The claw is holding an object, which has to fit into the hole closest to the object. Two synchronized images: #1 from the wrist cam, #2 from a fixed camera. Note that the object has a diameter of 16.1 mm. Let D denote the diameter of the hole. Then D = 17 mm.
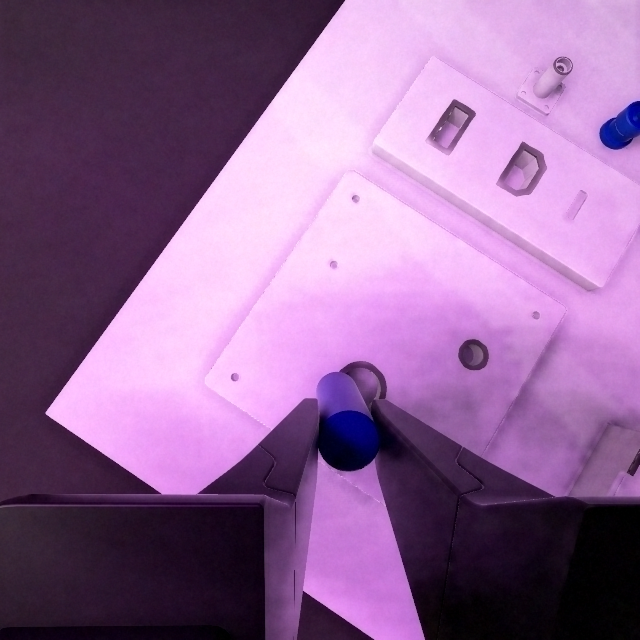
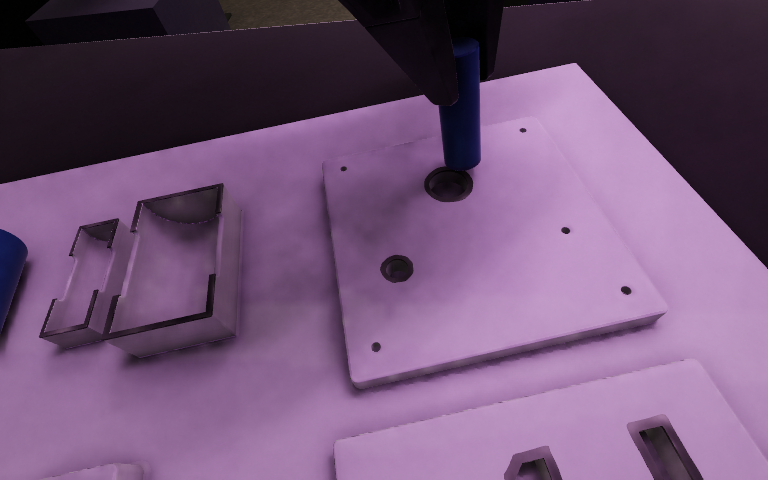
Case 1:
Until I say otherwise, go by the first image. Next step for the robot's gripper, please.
Tilt the object's back end 9° toward the top of the picture, pivoting on its leading end. Shift the object 10.1 mm to the right and 0.5 mm toward the top of the picture. Then slide it straight in.
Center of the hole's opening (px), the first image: (360, 389)
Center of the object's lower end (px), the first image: (336, 392)
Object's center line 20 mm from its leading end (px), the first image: (340, 407)
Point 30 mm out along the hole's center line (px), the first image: (372, 397)
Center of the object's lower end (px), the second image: (462, 160)
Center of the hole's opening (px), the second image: (448, 183)
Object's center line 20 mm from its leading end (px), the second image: (460, 120)
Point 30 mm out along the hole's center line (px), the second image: (451, 130)
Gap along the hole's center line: 6.6 mm
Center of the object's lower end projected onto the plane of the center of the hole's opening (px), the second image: (461, 170)
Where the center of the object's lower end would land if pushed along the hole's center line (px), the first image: (335, 390)
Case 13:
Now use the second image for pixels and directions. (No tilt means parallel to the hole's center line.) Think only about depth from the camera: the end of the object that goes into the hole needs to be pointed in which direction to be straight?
Away from the camera
